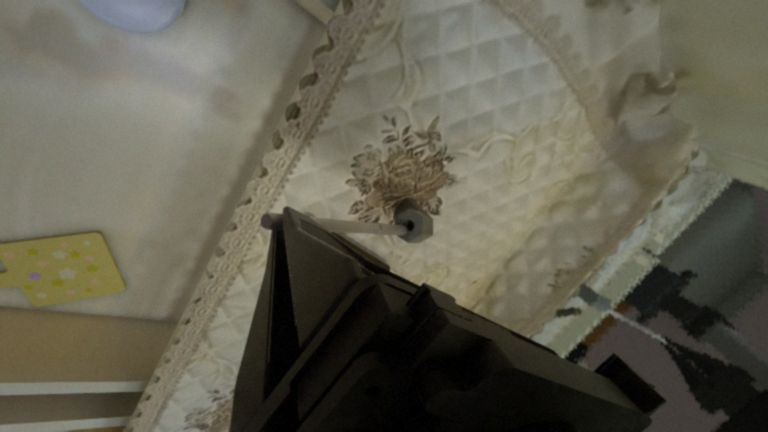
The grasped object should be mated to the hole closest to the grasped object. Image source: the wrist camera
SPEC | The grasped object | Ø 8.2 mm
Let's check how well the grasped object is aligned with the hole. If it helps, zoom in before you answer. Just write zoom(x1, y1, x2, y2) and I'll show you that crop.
zoom(350, 170, 450, 270)
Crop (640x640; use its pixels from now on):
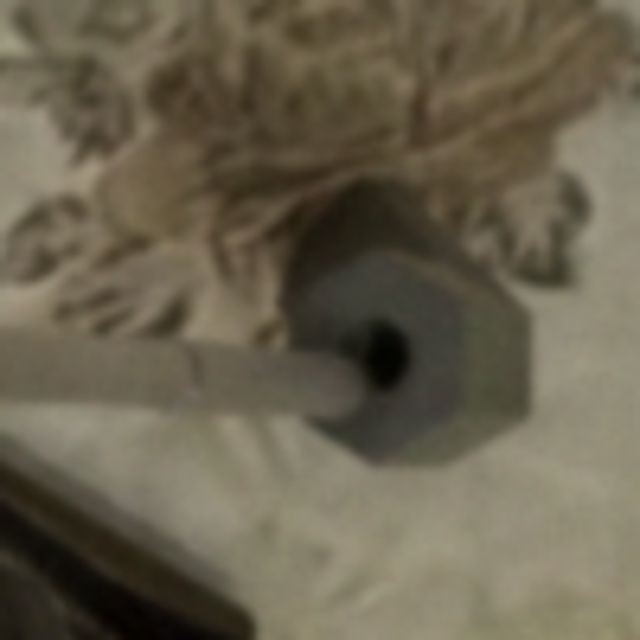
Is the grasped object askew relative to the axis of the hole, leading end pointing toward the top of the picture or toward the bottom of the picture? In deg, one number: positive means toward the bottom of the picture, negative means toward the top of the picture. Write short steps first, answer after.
Leading end at (334, 386)
50 mm back along its center line: (165, 375)
If it were straight, that would be at (163, 371)
The difference has a component of 3.3 px toward the bottom of the picture
At about 9.38 px/mm, that's 3.3 / 9.38 = 0.4 mm
Its rear end leans asin(0.4 / 50) = 0° that way
So: 0
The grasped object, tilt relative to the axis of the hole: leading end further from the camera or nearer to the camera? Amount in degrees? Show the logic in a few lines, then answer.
If it were straight, the grasped object would be seen about 21° from end-on
It's seen about 21° from end-on
Its rear end leans 21 - 21 = 0°
So: 0 degrees
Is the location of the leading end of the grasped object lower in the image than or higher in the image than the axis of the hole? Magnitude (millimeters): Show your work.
Leading end at (334, 386), hole at (372, 356)
Gap along the axis ≈ 2.6 mm
Pushed straight in, it lands at (341, 387)
Its miss has a component of 34.7 px toward the bottom of the picture
Scale that way ≈ 7.68 px/mm
Offset = 34.7 / 7.68 = 4.5 mm
So: Lower, 4.5 mm
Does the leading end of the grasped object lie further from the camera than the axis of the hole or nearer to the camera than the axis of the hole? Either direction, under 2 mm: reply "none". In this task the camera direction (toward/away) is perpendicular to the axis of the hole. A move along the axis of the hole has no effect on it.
Further
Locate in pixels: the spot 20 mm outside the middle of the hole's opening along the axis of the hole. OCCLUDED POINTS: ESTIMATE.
(315, 348)
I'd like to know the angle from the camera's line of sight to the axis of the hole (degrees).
20 degrees
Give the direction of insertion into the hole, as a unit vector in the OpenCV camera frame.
[0.42, 0.07, 0.91]
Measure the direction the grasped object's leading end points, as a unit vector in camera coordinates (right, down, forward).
[0.41, 0.07, 0.91]
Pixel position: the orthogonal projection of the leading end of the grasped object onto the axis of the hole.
(365, 355)
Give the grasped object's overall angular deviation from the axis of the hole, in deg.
0 degrees
